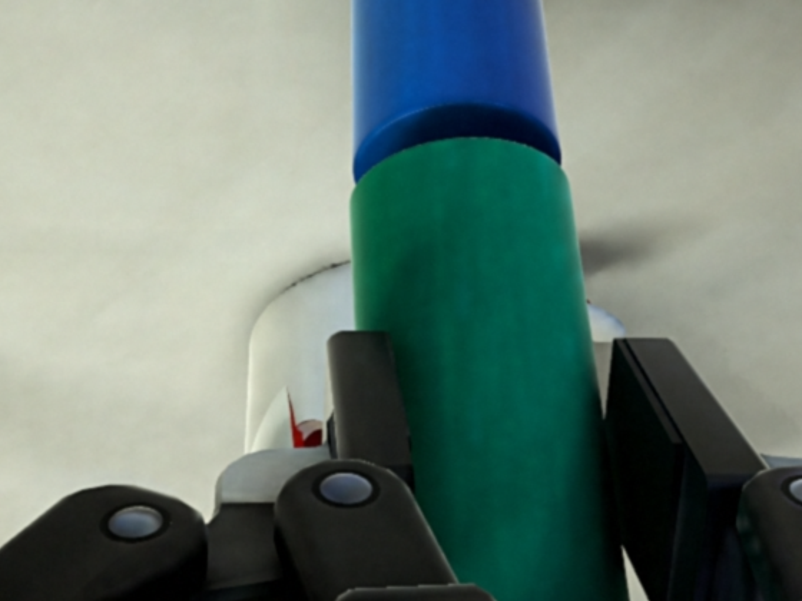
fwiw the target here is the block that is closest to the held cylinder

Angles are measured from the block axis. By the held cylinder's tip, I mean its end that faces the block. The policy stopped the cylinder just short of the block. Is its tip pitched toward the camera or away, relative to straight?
Its tip is pitched toward the camera.
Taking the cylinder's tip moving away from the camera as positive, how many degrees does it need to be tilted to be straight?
6°
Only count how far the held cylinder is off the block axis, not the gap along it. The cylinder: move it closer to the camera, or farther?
Farther
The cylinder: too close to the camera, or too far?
Too close
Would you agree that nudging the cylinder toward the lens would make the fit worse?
Yes
